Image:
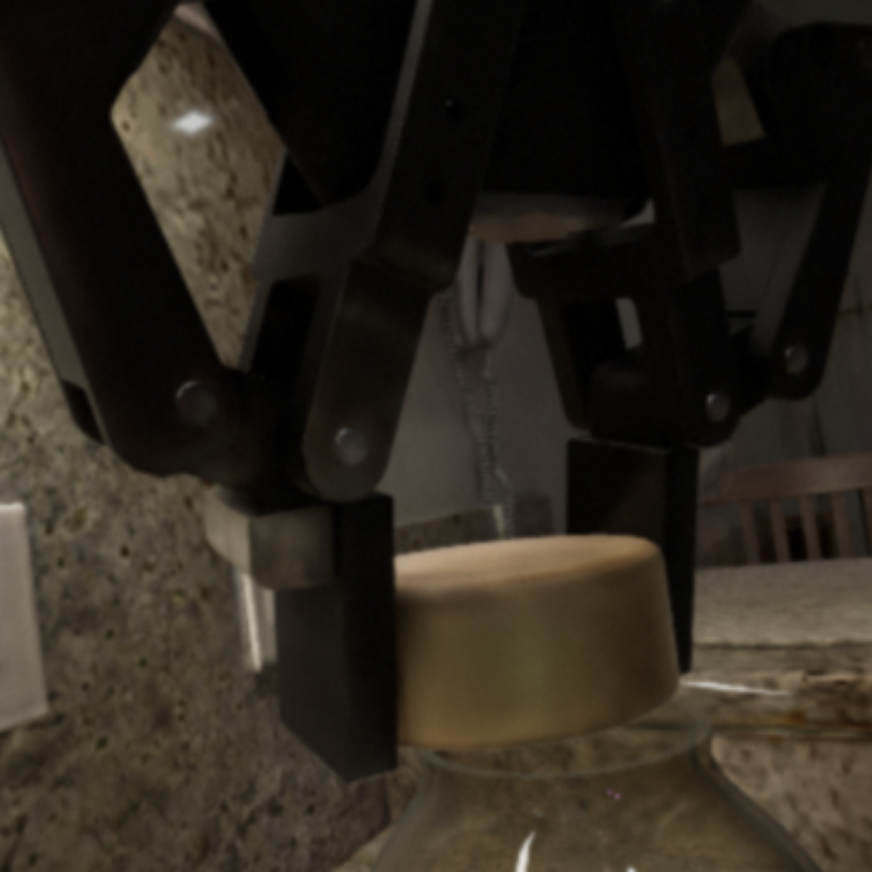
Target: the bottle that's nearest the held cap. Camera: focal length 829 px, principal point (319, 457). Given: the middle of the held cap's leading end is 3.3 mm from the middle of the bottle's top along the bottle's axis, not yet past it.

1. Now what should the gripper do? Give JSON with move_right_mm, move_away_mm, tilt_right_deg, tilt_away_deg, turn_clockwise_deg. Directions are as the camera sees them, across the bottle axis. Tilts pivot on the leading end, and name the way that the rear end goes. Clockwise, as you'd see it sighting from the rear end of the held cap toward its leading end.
{"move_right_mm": 6.8, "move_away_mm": -5.3, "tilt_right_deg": -1, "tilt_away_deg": 1, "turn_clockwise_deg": 0}

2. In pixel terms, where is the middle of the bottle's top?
(555, 725)

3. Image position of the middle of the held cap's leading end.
(503, 697)

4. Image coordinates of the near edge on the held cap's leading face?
(506, 755)

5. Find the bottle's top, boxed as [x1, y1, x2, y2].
[413, 687, 712, 777]

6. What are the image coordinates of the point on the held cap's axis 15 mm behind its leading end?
(489, 598)

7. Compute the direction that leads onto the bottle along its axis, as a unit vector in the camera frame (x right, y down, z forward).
[0.14, 0.99, -0.05]

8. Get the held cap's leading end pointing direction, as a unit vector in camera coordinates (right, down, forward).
[0.13, 0.99, -0.03]

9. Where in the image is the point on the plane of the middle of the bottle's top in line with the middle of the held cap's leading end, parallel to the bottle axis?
(506, 719)

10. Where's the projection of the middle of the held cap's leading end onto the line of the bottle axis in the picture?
(552, 702)

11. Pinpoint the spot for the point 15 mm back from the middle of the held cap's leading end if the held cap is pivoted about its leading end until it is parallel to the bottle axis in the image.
(488, 597)

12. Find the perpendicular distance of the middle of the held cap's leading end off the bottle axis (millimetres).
9
